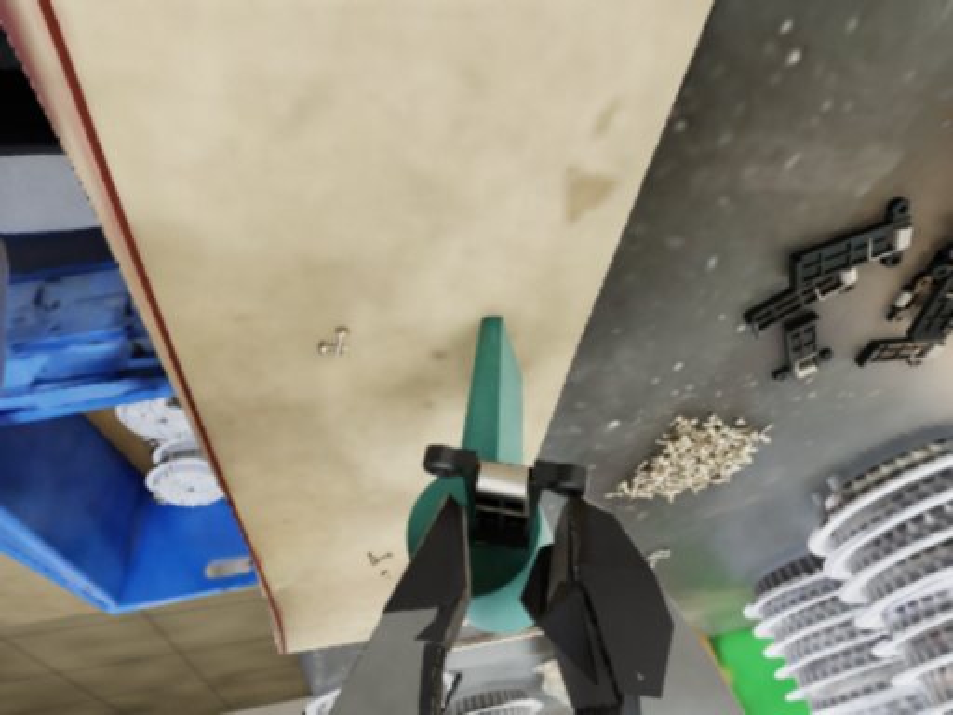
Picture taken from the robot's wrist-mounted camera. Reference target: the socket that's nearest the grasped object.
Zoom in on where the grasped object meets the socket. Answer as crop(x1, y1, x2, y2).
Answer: crop(310, 360, 620, 670)
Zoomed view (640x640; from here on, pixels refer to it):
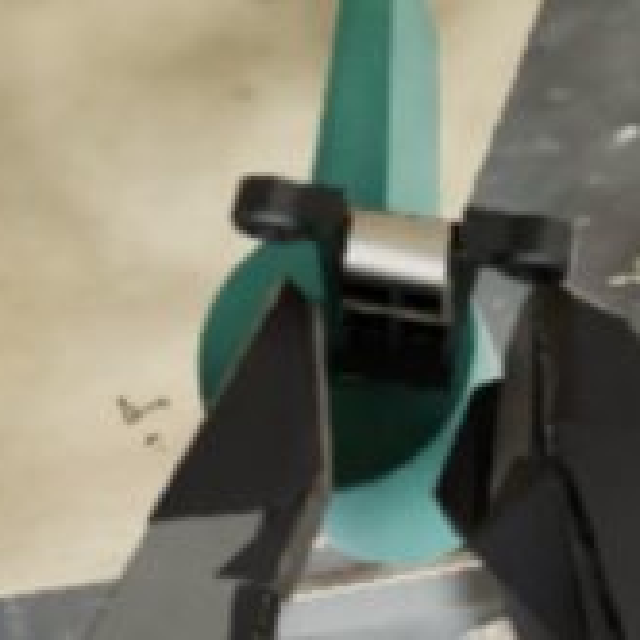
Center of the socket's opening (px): (333, 340)
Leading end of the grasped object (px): (393, 358)
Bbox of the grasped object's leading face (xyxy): [330, 321, 456, 396]
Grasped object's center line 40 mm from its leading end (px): (397, 266)
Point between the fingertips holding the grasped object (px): (395, 287)
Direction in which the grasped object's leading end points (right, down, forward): [0.03, 0.50, 0.87]
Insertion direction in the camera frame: [0.26, 0.61, 0.75]
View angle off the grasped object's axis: 12 degrees
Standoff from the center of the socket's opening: 8.2 mm
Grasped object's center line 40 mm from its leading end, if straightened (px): (302, 211)
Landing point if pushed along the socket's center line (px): (407, 380)
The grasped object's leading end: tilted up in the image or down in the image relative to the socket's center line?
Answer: Up
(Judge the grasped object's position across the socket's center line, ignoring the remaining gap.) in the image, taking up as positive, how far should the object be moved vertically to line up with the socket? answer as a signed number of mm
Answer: +6.5 mm
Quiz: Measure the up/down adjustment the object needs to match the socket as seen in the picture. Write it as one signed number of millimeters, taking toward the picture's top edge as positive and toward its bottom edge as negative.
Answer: +6.5 mm
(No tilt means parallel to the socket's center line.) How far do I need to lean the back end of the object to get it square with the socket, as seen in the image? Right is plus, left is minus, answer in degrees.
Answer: -13°
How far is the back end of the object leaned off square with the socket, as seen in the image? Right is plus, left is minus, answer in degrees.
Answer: 13°
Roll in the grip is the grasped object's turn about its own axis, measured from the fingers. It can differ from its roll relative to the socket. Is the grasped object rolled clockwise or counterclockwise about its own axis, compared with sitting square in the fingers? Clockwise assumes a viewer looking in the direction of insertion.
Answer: Clockwise
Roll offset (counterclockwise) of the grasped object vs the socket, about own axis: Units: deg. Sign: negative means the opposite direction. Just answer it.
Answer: -6
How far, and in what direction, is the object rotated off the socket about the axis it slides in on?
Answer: 6 degrees clockwise
